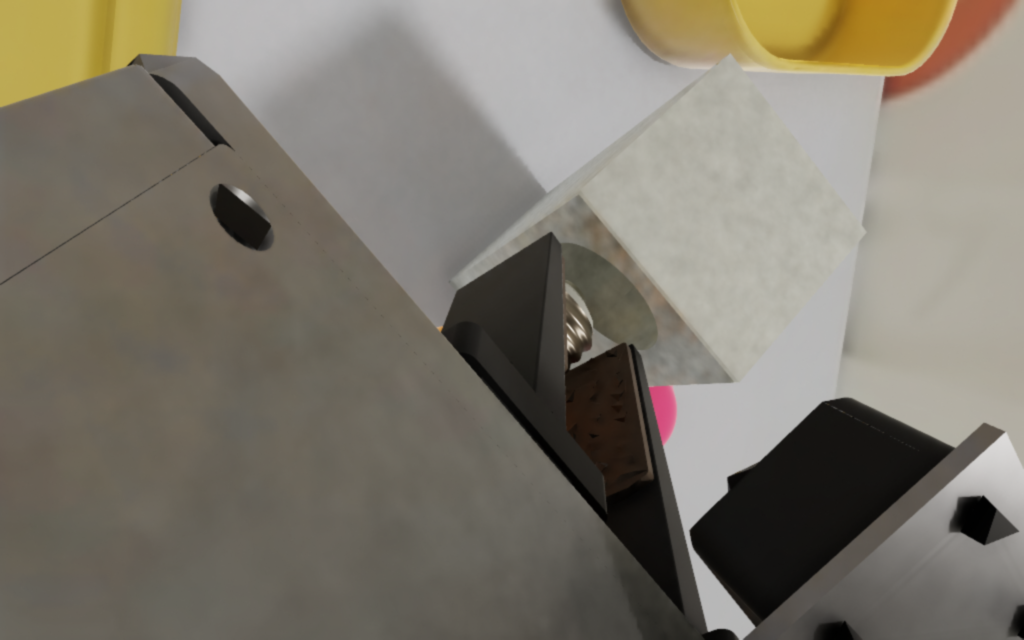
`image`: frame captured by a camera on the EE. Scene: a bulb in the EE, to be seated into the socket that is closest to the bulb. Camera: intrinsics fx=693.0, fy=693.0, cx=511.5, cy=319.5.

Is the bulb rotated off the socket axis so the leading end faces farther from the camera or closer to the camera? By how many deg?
Closer, 5°
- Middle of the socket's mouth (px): (600, 298)
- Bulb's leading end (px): (576, 289)
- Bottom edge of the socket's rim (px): (650, 347)
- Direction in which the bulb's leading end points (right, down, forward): [0.70, -0.68, 0.23]
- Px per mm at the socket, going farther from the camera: 1.8
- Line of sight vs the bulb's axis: 71°
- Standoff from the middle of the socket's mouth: 3.1 mm
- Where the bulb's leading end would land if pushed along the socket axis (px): (584, 281)
